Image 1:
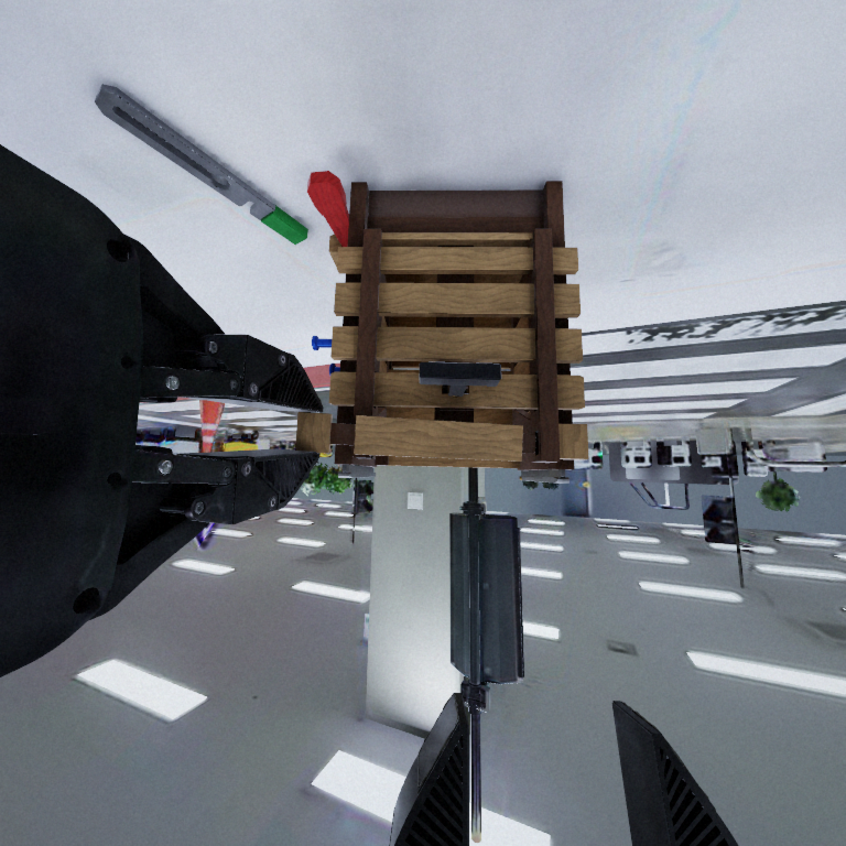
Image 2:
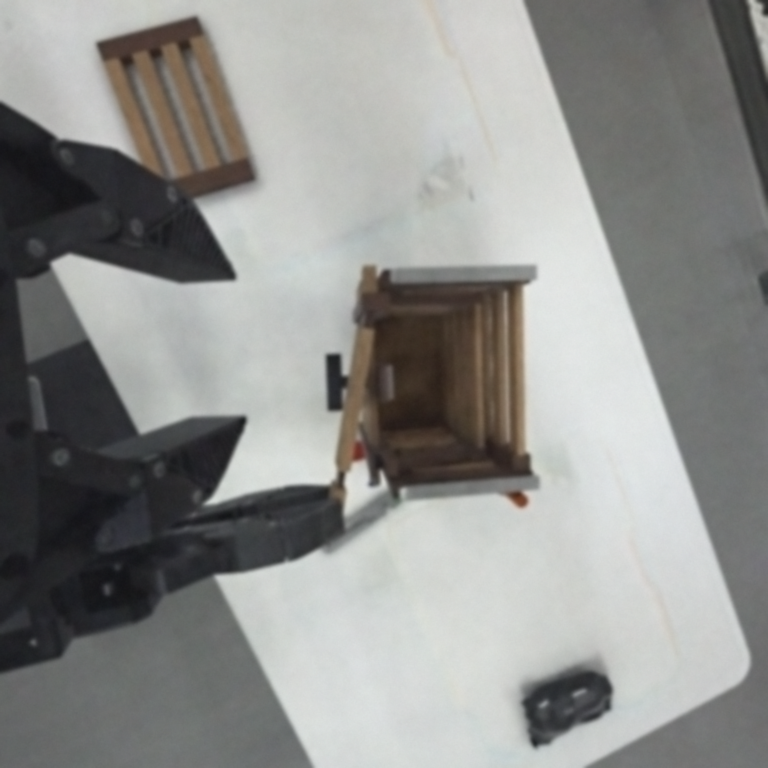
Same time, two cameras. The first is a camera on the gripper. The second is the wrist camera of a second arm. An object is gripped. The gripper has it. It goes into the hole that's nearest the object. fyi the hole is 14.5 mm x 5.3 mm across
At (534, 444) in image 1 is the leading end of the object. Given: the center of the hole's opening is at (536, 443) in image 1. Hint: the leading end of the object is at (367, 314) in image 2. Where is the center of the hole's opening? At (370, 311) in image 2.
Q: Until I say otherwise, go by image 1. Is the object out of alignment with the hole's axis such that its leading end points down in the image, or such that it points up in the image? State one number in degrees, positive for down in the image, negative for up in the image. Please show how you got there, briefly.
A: Leading end at (534, 444)
50 mm back along its center line: (458, 440)
If it were straight, that would be at (455, 442)
The difference has a component of 2.3 px up in the image
At about 1.61 px/mm, that's 2.3 / 1.61 = 1.4 mm
Its rear end leans asin(1.4 / 50) = 2° that way, so its leading end points down in the image
Answer: +2

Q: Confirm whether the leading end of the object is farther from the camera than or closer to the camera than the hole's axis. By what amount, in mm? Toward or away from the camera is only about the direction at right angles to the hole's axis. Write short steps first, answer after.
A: Image 1: leading end at (534, 444), hole at (536, 443)
Image 2: leading end at (367, 314), hole at (370, 311)
Let g be the gap along the axis, d the offset away from image 1's camera, and s the offset downward in image 1
s ≈ 0.6 mm
In image 1 it looks 1.3 mm out along the axis: 0.96 g + 0.28 d = 1.3
In image 2 it looks -2.4 mm across the axis (right is positive): 0.98 d + 0.18 s = -2.4
Solving: g = 2.1 mm, d = -2.6 mm
Answer: 2.6 mm closer

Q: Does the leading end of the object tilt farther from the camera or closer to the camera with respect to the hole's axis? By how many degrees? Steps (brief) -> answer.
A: If it were straight, the object would be seen about 74° from end-on
It's seen about 62° from end-on
Its rear end leans 74 - 62 = 12° closer to the camera, so its leading end points farther from the camera
Answer: 12° farther

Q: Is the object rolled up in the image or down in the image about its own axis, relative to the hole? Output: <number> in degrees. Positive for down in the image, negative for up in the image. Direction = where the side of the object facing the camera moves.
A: +6

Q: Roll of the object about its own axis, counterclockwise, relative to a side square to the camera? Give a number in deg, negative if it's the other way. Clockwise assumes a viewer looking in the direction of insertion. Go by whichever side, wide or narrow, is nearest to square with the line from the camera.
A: 0

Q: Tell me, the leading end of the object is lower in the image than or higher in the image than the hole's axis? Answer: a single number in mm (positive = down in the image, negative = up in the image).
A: +0.6
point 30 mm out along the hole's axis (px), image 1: (489, 442)
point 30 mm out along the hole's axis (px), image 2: (372, 354)
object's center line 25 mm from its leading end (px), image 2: (361, 349)
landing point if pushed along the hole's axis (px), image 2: (367, 311)
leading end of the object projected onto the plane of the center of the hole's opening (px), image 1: (537, 444)
